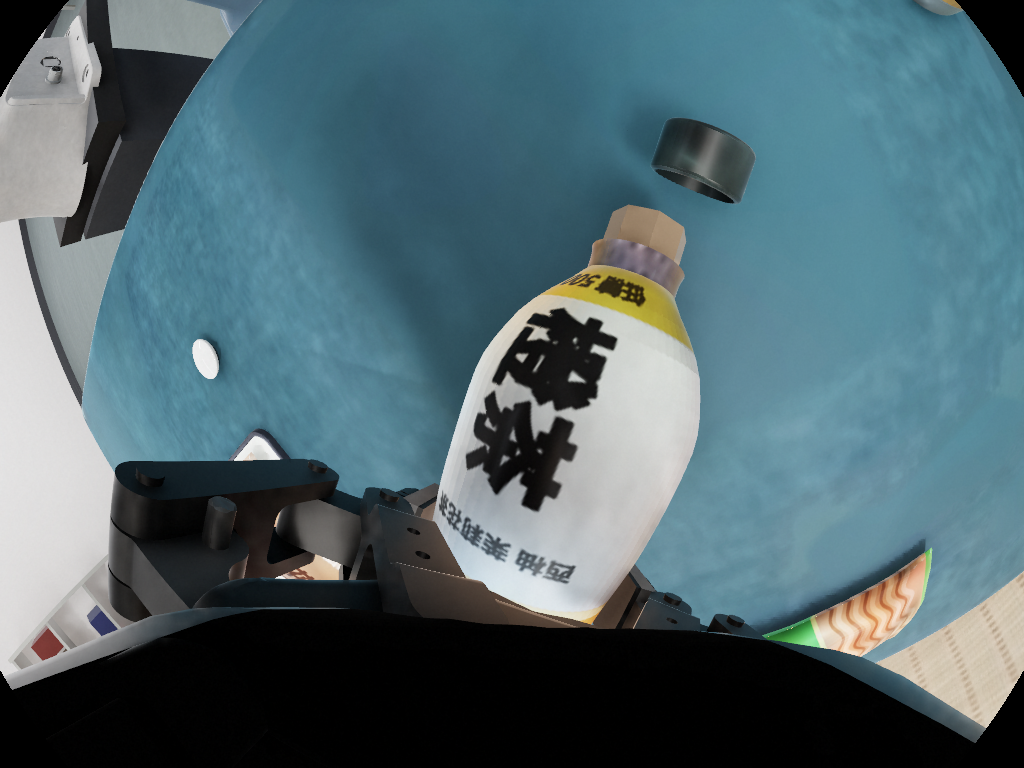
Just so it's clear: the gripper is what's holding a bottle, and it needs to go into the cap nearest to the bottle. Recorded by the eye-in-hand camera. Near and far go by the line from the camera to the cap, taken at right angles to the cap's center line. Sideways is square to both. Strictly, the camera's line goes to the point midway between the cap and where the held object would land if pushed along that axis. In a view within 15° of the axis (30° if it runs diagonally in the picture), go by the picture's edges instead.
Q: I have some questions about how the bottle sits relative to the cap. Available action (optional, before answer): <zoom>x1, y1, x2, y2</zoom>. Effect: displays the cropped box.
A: <zoom>460, 110, 860, 510</zoom>
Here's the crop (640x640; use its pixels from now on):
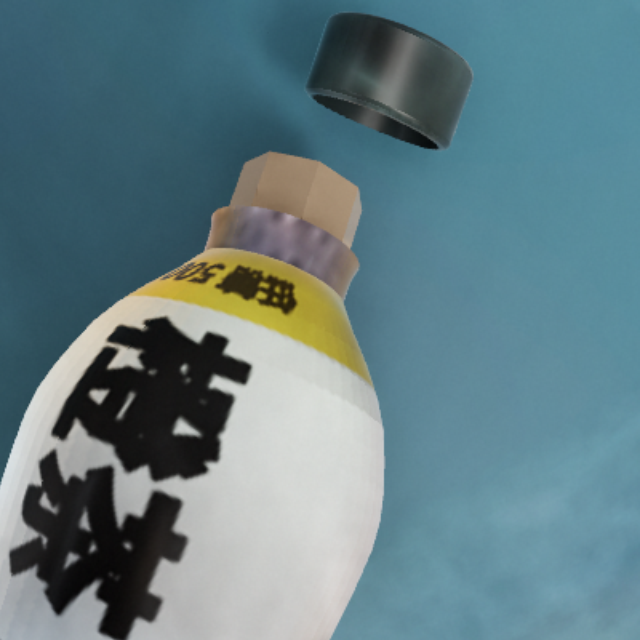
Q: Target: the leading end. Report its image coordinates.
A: (304, 186)
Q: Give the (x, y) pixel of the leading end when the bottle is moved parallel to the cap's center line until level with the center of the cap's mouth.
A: (333, 104)
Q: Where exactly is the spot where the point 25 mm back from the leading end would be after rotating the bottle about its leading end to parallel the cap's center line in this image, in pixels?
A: (259, 301)
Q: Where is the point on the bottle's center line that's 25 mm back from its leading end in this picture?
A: (265, 301)
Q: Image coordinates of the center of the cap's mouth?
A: (375, 121)
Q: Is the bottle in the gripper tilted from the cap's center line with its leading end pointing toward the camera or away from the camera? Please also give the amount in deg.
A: 25° away
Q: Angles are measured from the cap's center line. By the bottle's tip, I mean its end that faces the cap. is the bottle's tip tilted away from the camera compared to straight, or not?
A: yes
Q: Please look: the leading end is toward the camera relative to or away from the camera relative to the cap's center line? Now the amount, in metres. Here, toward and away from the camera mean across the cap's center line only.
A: Hard to tell from this view: somewhere between 0.002 m toward and 0.008 m away. A closer look or another angle would help.
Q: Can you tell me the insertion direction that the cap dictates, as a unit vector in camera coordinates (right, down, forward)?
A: [0.28, -0.84, -0.46]
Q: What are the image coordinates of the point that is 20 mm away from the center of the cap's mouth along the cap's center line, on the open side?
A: (340, 215)
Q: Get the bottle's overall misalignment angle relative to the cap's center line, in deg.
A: 25
